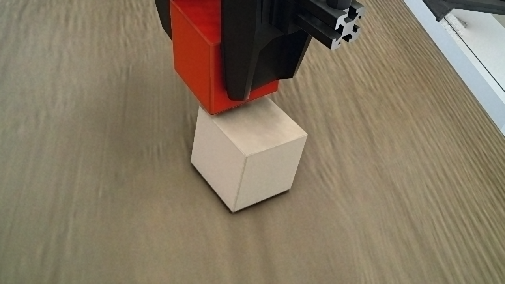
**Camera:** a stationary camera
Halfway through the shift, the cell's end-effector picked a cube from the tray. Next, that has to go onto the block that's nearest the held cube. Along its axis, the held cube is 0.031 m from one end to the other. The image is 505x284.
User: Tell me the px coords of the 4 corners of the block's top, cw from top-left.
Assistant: (197, 103), (259, 87), (309, 134), (246, 156)
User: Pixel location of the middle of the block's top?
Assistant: (253, 119)
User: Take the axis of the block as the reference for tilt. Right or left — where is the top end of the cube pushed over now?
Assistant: It is pushed over to the left.
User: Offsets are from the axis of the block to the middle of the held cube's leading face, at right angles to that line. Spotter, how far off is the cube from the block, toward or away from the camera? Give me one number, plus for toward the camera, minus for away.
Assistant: -13 mm
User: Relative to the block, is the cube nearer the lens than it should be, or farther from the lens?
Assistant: Farther
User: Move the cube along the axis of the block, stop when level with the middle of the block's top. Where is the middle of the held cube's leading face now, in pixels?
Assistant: (223, 91)
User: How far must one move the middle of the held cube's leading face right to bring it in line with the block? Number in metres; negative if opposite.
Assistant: +0.013
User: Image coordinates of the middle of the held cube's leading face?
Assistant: (225, 80)
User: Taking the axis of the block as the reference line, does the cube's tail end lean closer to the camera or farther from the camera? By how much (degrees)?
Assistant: 8 degrees closer
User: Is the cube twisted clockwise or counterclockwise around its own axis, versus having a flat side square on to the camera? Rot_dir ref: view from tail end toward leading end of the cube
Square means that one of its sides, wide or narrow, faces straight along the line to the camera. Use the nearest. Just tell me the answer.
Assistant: Counterclockwise
